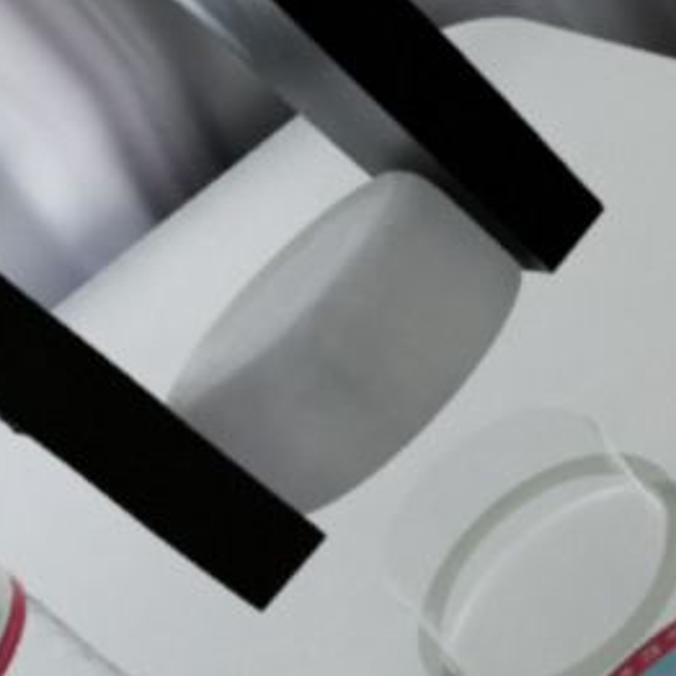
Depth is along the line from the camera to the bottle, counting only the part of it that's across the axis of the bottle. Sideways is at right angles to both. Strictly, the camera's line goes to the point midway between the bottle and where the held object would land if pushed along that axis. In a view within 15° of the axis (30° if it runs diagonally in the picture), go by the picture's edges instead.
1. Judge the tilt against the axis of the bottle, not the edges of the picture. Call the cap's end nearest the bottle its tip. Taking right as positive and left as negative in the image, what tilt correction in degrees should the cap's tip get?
-8°
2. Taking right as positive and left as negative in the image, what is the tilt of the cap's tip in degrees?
8°
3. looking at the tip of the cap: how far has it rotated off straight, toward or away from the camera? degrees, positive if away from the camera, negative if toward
-15°
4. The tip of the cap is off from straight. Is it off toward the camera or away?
toward
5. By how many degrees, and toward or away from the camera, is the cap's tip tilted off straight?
15 degrees, toward the camera.
